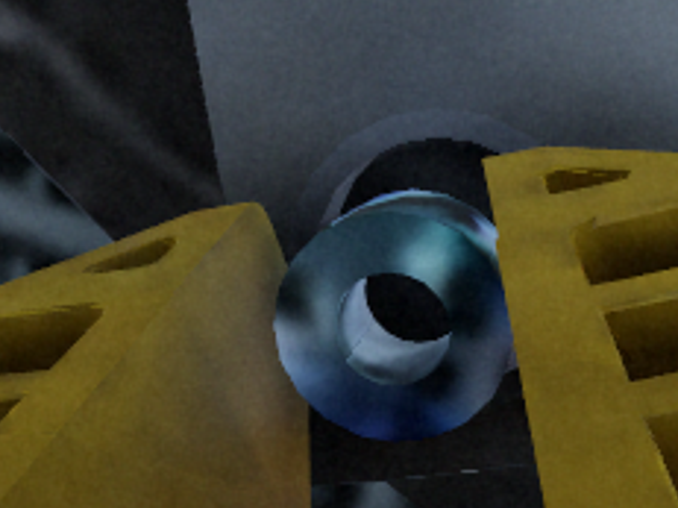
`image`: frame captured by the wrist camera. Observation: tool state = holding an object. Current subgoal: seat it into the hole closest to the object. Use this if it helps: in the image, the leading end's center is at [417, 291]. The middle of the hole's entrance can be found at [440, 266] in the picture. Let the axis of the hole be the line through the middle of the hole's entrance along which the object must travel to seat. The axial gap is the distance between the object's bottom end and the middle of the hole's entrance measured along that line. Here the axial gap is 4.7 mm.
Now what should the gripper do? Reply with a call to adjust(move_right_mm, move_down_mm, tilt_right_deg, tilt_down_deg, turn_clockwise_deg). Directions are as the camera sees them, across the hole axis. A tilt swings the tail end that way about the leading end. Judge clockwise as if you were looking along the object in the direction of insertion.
adjust(1.2, -1.3, -2, 1, 0)

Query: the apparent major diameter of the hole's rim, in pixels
256

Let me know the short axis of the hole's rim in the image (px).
244

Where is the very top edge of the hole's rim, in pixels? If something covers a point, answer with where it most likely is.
[440, 137]

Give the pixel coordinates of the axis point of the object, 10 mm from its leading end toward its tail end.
[398, 319]

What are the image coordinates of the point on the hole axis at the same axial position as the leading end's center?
[432, 278]
